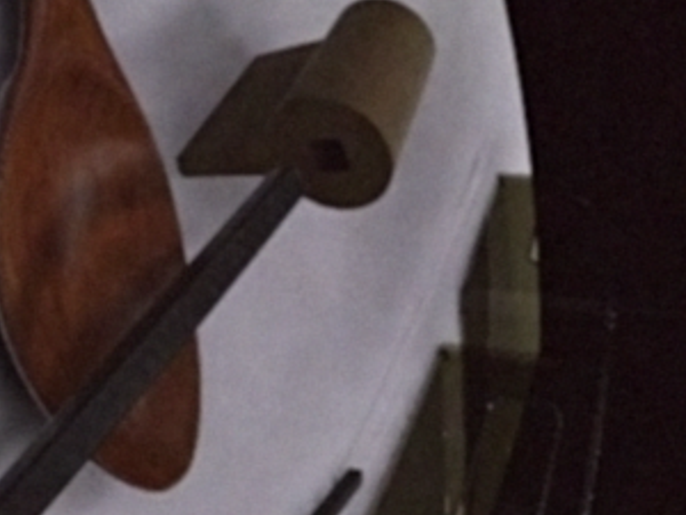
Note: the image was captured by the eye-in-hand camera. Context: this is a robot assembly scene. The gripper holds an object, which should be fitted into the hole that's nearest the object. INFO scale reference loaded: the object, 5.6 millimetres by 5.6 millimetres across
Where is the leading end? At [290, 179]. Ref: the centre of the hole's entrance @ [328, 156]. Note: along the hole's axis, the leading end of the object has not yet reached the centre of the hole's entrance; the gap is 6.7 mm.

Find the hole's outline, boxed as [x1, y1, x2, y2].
[304, 137, 351, 173]
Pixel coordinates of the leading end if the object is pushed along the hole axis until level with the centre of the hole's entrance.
[302, 158]
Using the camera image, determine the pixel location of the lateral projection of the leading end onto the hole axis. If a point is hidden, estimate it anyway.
[317, 177]
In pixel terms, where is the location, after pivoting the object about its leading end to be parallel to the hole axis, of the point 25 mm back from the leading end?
[234, 275]
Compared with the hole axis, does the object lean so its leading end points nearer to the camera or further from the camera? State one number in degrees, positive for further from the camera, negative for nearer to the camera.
3.9
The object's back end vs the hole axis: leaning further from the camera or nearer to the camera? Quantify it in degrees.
nearer, 3.9°
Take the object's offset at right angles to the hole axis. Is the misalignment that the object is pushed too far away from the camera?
Yes
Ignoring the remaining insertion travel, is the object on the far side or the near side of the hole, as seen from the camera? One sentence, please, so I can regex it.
It is on the far side.
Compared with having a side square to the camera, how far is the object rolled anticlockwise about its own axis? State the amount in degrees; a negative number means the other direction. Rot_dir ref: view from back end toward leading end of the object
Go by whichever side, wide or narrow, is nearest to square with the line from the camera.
-24.3
